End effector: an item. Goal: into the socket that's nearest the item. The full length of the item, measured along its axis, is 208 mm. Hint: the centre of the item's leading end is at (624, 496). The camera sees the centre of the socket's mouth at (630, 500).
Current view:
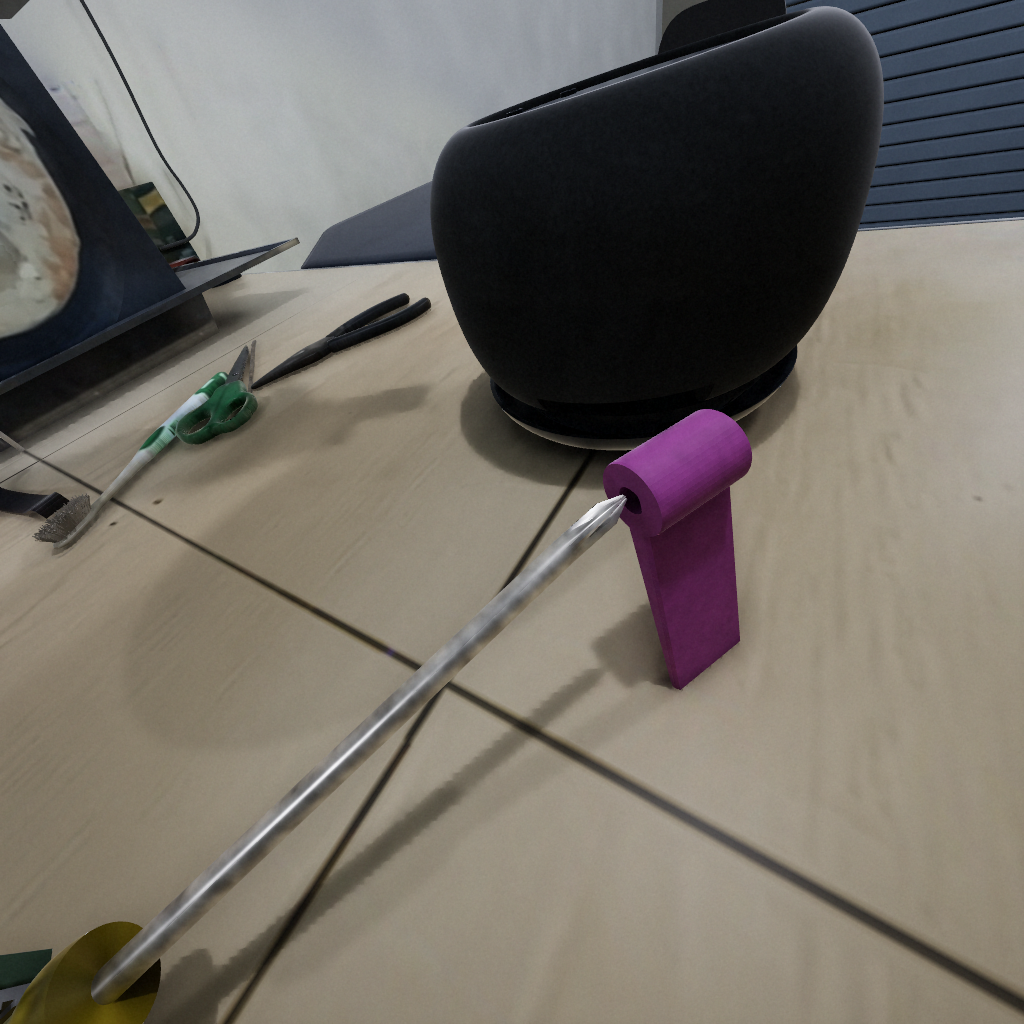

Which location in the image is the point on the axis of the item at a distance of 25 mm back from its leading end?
(533, 583)
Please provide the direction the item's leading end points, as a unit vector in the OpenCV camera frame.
[0.73, -0.67, 0.09]
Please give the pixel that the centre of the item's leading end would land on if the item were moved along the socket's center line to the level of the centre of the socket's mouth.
(628, 494)
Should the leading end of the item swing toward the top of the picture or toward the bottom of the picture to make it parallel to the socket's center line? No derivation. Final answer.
down
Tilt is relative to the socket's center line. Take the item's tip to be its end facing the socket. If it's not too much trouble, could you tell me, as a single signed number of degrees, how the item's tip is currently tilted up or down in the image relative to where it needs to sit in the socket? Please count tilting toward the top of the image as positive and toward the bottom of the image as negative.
+10°
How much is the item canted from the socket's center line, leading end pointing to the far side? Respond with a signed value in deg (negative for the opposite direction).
-10
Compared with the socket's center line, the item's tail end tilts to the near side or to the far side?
far side
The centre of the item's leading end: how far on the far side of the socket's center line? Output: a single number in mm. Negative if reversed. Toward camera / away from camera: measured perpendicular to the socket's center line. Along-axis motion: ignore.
-1.0
